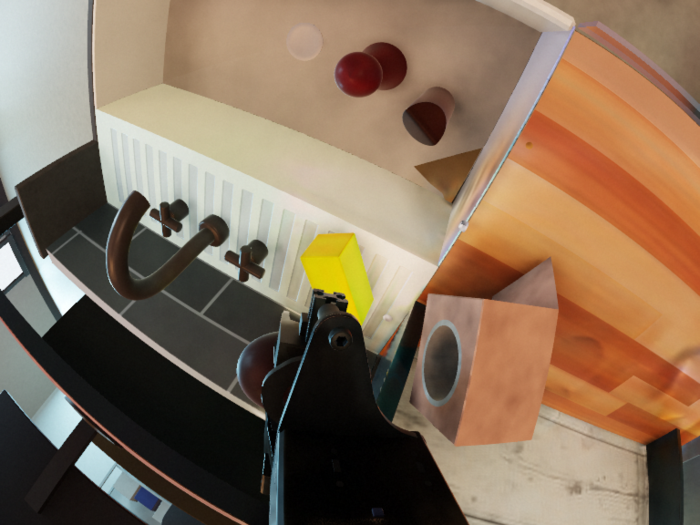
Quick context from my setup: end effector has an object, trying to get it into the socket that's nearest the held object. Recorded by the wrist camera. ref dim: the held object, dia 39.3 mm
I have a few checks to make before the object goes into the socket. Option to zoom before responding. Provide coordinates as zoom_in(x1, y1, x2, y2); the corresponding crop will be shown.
zoom_in(100, 135, 490, 525)
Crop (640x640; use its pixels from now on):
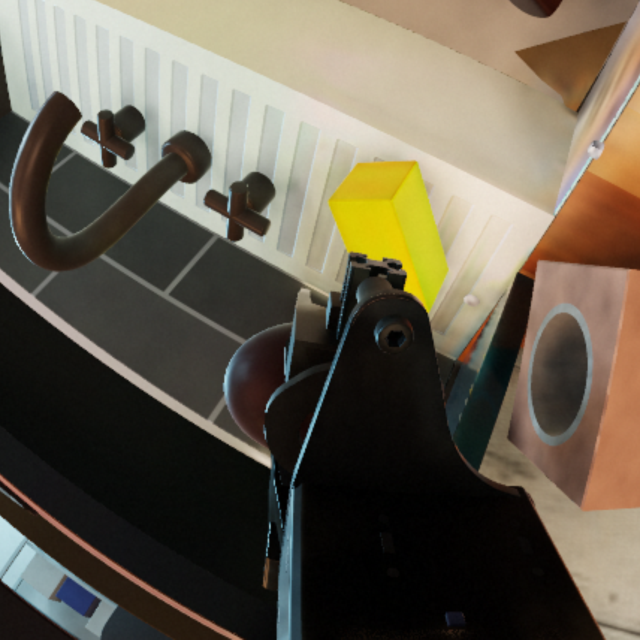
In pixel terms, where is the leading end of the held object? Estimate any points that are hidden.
(443, 395)
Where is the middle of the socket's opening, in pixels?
(556, 374)
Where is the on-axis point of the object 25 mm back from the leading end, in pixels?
(356, 392)
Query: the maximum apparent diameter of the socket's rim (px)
125
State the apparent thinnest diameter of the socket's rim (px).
55
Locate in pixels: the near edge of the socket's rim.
(587, 374)
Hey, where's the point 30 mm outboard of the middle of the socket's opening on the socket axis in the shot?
(469, 366)
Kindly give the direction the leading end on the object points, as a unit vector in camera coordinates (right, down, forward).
[0.98, 0.09, 0.18]
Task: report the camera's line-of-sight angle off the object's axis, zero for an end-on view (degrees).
75
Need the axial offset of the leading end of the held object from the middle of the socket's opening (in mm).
39.4
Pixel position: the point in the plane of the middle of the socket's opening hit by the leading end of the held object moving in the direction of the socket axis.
(565, 403)
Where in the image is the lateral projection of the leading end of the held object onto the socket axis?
(439, 364)
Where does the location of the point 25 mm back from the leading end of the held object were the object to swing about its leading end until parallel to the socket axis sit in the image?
(356, 386)
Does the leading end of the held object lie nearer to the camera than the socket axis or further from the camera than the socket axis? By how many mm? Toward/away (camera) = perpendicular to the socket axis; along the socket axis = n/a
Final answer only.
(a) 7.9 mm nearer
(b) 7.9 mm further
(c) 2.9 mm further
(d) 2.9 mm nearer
a
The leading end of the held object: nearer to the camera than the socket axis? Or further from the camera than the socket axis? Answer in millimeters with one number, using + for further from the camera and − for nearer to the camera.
-7.9
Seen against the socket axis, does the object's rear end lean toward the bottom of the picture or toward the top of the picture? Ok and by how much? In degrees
4° down
